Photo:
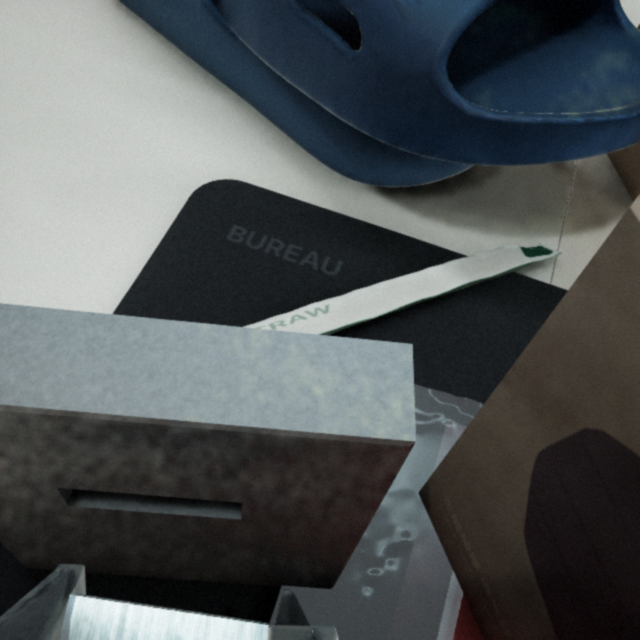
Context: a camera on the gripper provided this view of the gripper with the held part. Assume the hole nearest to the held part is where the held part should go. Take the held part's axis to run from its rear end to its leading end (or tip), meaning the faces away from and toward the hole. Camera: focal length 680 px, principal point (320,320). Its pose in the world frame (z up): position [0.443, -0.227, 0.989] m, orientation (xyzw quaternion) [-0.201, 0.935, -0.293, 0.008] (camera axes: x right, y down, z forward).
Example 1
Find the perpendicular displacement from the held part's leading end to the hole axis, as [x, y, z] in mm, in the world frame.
[8.0, 2.9, -20.1]
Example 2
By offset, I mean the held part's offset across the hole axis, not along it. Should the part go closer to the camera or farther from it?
Farther
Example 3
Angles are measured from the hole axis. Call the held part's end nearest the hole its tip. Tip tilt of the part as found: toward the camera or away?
As found, the tip is tilted 2° away from the camera.
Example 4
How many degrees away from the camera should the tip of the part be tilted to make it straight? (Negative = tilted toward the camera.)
-2°
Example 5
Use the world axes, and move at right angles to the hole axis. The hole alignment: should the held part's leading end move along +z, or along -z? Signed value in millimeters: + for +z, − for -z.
-20.1
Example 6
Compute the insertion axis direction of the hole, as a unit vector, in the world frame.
[0.34, -0.94, 0.00]
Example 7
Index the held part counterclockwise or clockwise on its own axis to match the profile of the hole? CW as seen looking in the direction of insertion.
Counterclockwise
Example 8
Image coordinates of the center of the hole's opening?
(152,504)
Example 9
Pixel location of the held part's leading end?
(169,611)
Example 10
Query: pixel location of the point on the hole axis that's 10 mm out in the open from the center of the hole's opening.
(143,557)
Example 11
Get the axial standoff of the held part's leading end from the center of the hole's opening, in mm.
22.4 mm
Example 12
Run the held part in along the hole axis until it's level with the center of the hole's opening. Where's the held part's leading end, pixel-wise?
(191,469)
